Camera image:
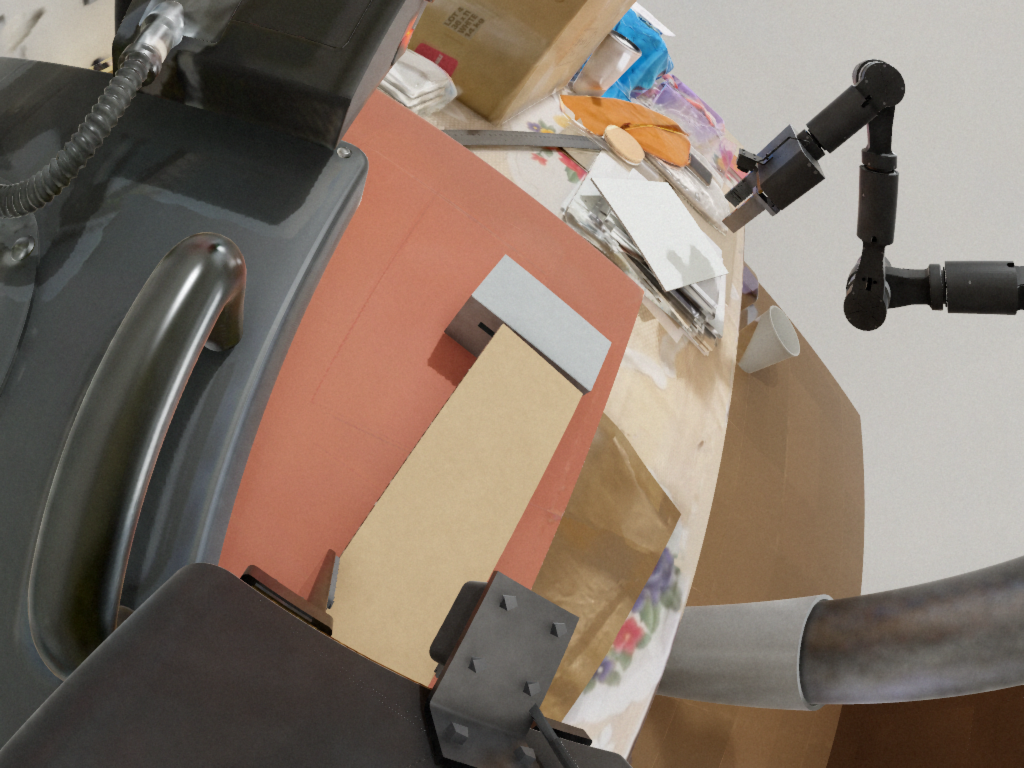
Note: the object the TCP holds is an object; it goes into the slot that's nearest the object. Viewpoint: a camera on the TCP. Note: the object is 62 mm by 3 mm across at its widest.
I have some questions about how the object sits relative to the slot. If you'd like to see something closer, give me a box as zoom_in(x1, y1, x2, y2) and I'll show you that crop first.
zoom_in(190, 158, 800, 768)
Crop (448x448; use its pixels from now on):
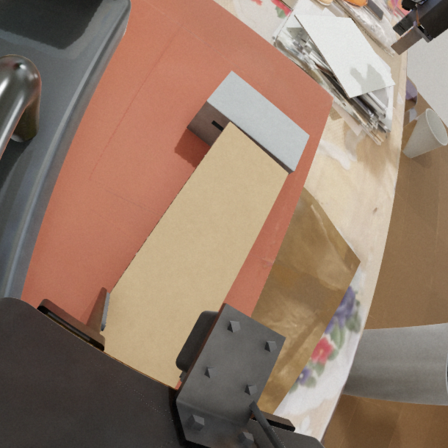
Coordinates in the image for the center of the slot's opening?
(242, 145)
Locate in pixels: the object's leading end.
(259, 148)
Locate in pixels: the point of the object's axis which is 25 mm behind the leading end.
(245, 171)
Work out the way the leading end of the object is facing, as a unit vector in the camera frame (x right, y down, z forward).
[0.44, -0.70, 0.56]
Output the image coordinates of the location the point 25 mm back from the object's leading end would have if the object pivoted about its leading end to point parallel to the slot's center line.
(246, 171)
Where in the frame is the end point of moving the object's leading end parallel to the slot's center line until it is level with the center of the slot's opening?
(264, 139)
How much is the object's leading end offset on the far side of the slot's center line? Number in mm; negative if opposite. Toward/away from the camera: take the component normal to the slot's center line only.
-21
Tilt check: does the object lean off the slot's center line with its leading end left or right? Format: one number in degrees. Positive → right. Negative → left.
1
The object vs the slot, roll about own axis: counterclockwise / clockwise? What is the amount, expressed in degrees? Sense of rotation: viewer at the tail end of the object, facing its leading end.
3° clockwise
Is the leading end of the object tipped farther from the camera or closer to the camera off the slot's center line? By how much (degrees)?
1° closer
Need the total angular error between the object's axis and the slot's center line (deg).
2
